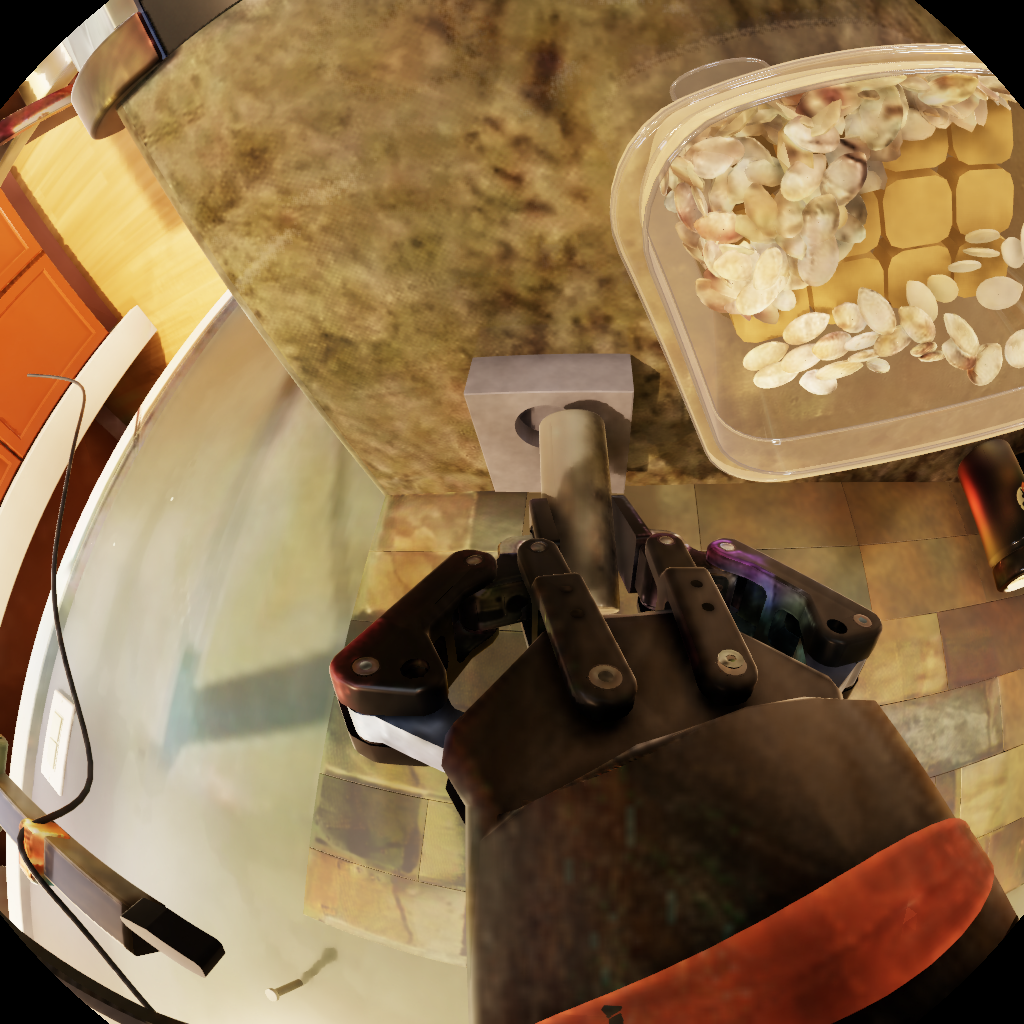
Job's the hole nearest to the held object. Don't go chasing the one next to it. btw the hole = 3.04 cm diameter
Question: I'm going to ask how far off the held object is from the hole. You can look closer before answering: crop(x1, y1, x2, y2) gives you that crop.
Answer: crop(410, 290, 760, 640)
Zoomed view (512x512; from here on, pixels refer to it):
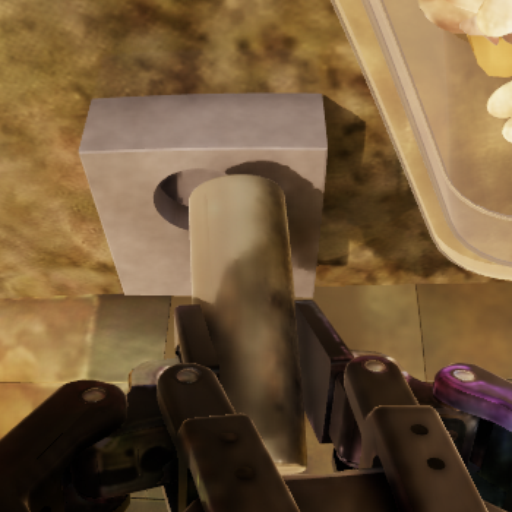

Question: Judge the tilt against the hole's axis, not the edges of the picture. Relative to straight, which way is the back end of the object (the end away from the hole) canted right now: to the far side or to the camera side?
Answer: Far side

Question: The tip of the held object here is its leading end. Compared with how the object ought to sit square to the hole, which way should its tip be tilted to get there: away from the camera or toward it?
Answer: Away from the camera

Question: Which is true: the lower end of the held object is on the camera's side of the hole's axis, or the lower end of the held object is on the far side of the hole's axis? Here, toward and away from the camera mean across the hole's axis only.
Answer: Camera's side

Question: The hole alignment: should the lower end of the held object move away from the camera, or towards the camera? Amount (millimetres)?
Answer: 11.4 mm away
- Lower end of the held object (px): (236, 198)
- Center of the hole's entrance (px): (202, 202)
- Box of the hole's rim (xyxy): [153, 168, 251, 232]
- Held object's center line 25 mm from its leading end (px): (242, 277)
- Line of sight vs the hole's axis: 49.1°
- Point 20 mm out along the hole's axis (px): (198, 254)
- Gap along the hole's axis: 7.5 mm
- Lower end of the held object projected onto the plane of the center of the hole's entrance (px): (237, 179)
